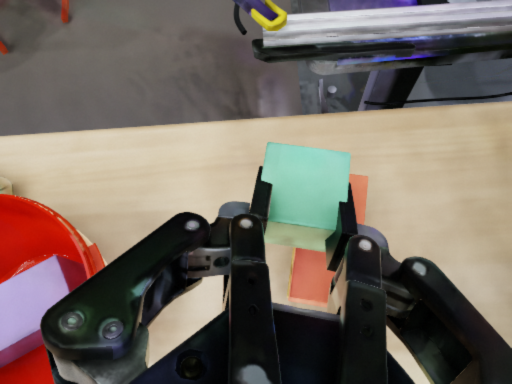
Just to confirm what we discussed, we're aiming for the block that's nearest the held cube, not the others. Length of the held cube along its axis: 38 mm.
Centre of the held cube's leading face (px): (294, 213)
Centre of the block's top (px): (331, 233)
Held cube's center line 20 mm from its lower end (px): (299, 199)
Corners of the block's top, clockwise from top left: (307, 167), (369, 175), (358, 308), (289, 296)
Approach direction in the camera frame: [0.05, 0.34, 0.94]
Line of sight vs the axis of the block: 16°
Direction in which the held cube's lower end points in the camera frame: [-0.01, 0.36, 0.93]
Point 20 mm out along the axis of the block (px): (336, 224)
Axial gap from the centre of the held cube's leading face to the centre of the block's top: 27 mm
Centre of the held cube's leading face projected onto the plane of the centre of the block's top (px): (292, 226)
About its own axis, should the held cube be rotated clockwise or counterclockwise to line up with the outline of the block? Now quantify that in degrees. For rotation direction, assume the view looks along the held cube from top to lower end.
Clockwise, 1°
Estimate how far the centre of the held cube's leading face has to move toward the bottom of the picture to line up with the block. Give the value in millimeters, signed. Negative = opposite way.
5
